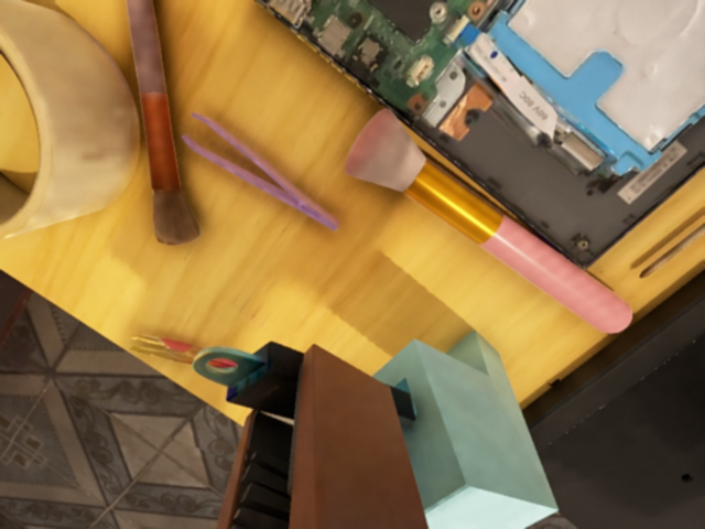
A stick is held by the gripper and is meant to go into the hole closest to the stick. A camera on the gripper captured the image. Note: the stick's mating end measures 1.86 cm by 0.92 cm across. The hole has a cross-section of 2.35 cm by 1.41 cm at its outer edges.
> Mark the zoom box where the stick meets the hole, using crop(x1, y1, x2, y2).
crop(220, 179, 570, 529)
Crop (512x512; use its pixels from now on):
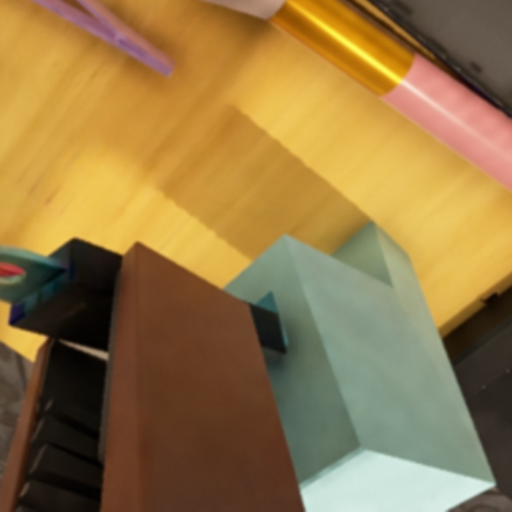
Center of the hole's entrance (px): [244, 344]
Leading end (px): [255, 350]
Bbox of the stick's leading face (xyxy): [225, 314, 289, 387]
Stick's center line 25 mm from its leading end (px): [168, 322]
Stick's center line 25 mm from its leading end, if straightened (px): [167, 320]
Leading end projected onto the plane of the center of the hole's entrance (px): [256, 351]
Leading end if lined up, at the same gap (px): [243, 343]
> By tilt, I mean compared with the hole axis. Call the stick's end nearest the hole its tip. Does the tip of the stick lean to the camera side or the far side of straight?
It leans to the far side, by 2°.
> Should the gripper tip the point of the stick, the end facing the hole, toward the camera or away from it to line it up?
Toward the camera
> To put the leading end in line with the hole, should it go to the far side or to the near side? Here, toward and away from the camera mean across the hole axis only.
Far side
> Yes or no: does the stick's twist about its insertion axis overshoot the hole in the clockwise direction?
Yes
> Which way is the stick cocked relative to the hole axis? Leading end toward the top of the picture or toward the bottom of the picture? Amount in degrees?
0°
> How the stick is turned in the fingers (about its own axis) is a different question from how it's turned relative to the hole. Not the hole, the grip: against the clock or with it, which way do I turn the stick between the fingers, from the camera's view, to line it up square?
against
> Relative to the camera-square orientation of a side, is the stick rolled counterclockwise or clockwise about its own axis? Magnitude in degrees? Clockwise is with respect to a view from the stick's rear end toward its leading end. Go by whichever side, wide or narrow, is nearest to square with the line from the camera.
Counterclockwise, 36°
